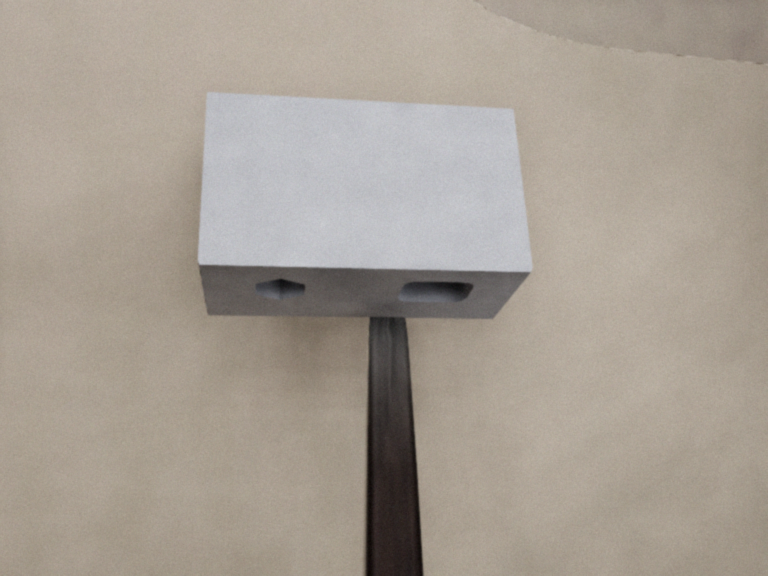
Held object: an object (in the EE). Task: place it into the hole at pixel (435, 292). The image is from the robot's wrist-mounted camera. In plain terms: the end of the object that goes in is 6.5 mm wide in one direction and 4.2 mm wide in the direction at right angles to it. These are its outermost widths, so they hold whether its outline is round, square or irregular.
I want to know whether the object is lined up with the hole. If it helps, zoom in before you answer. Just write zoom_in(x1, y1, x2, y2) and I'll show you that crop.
zoom_in(300, 200, 590, 490)
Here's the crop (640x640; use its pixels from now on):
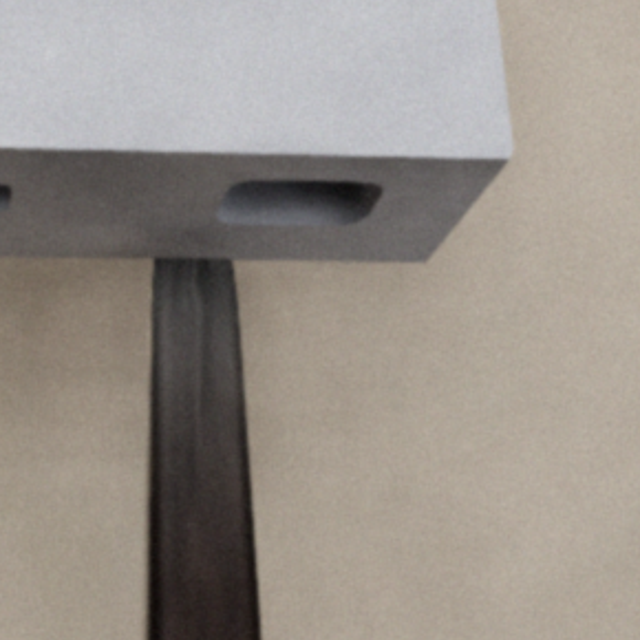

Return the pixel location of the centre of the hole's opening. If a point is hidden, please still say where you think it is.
[298, 203]

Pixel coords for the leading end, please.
[193, 259]

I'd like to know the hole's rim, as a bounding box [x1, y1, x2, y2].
[211, 179, 390, 226]

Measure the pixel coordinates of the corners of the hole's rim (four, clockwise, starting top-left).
[231, 179], [390, 182], [360, 226], [211, 224]

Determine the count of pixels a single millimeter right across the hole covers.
15.6

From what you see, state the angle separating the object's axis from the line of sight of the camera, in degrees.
73 degrees

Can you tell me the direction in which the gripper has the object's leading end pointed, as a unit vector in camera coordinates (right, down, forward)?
[-0.02, -0.94, 0.33]

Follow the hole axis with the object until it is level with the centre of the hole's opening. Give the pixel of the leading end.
[192, 236]

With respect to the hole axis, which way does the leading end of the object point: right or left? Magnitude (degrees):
right, 1 degree

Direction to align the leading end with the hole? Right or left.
right

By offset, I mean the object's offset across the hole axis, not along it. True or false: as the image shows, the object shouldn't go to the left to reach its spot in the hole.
True

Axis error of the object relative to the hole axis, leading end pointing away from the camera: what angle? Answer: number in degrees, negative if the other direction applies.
-3

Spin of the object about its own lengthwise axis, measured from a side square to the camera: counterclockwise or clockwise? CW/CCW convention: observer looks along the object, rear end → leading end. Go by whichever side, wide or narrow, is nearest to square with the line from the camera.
clockwise

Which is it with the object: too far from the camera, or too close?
Too far from the camera, 5.0 mm.

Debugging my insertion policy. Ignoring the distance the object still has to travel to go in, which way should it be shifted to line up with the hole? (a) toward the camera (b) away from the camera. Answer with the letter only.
a
